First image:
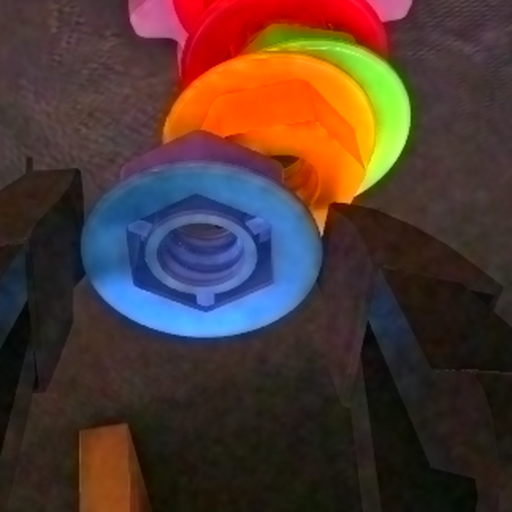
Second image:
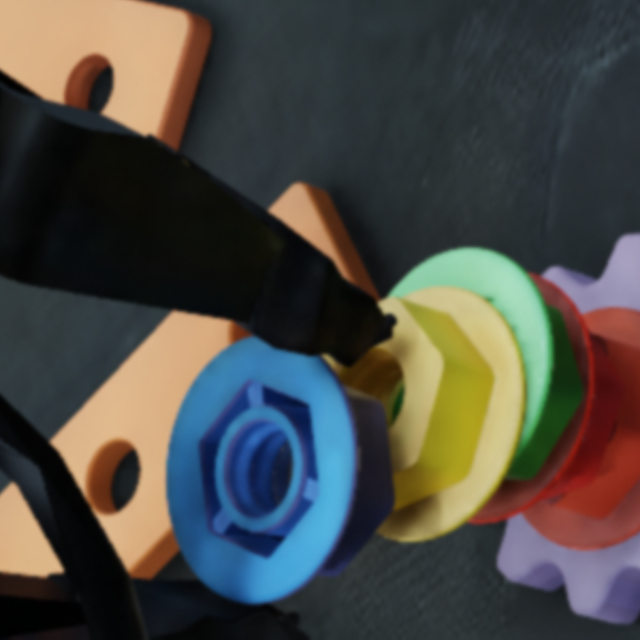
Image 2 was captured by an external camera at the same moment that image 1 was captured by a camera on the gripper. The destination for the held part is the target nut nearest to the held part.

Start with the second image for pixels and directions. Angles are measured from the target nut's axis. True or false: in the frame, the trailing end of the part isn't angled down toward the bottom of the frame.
False
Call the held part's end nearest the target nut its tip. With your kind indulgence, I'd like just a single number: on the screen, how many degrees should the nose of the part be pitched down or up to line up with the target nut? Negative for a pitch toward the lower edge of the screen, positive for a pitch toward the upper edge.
-7°
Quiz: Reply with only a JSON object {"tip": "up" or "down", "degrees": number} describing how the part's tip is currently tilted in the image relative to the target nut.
{"tip": "up", "degrees": 7}
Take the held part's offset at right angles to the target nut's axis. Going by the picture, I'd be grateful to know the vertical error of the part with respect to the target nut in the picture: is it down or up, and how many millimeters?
Down, 11.4 mm
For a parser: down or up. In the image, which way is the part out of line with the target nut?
down
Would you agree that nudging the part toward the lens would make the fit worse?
No
